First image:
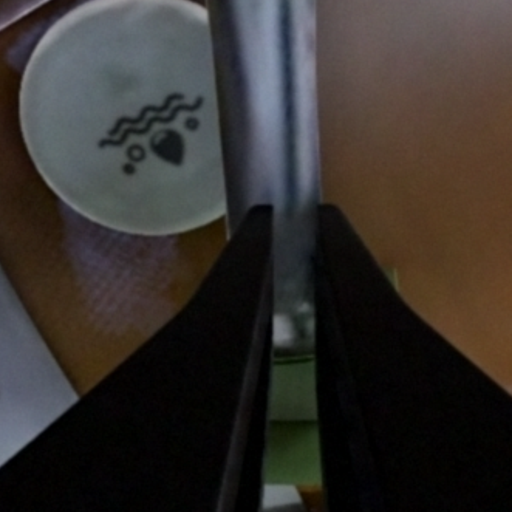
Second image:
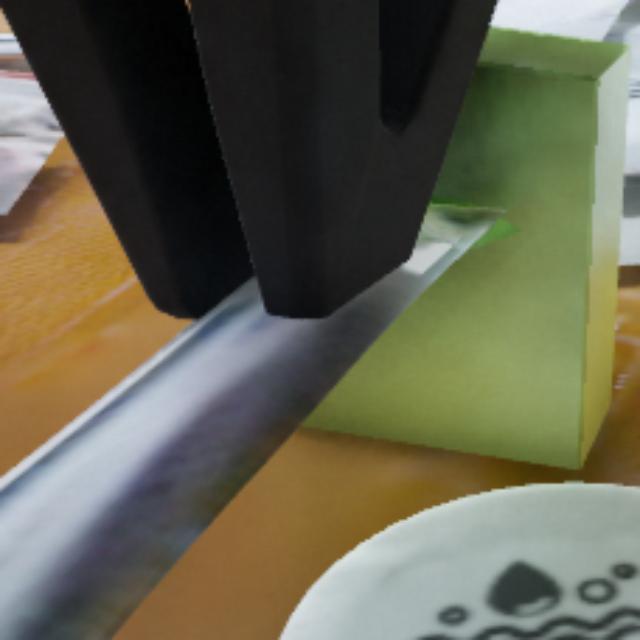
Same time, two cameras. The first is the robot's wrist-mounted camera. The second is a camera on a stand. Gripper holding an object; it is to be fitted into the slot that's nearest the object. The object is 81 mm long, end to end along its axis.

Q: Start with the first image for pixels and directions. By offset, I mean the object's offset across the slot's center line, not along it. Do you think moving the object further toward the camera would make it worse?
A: Yes
